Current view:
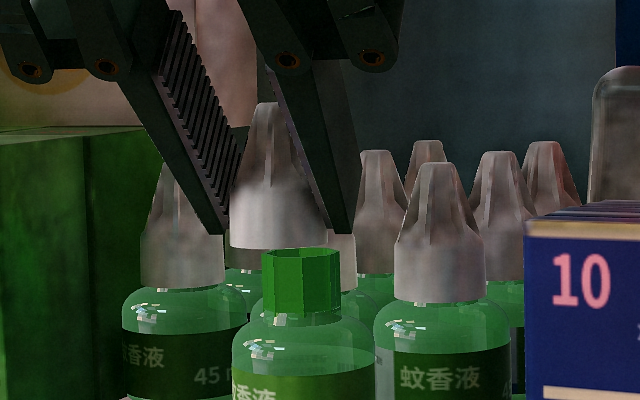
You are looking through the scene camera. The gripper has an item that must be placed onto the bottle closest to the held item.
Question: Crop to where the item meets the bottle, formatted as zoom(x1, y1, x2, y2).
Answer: zoom(160, 60, 430, 330)
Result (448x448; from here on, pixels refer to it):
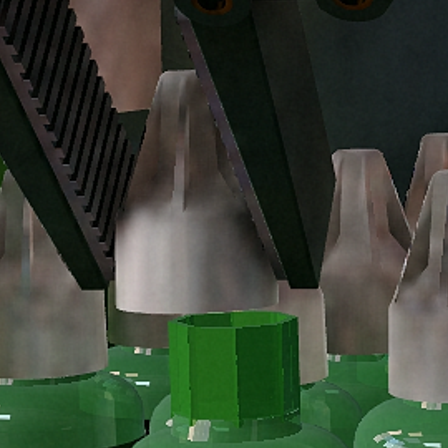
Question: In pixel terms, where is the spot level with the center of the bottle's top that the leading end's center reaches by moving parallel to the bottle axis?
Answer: (197, 321)
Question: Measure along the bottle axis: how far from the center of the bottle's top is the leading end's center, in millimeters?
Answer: 3 mm
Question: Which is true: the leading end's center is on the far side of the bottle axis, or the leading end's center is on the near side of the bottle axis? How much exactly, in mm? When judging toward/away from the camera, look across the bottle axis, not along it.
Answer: Near side, 2 mm
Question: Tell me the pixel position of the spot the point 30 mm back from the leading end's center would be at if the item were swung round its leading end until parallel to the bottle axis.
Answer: (191, 126)
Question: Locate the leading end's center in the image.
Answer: (197, 306)
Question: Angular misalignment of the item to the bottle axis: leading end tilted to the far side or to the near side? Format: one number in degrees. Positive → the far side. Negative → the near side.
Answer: -2
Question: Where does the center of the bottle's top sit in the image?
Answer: (232, 319)
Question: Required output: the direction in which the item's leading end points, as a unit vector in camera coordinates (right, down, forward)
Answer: [0.03, 1.00, 0.08]
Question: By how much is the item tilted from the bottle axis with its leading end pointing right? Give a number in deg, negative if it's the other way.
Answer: 0
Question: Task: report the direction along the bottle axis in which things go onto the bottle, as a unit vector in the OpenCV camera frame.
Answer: [0.03, 0.99, 0.10]
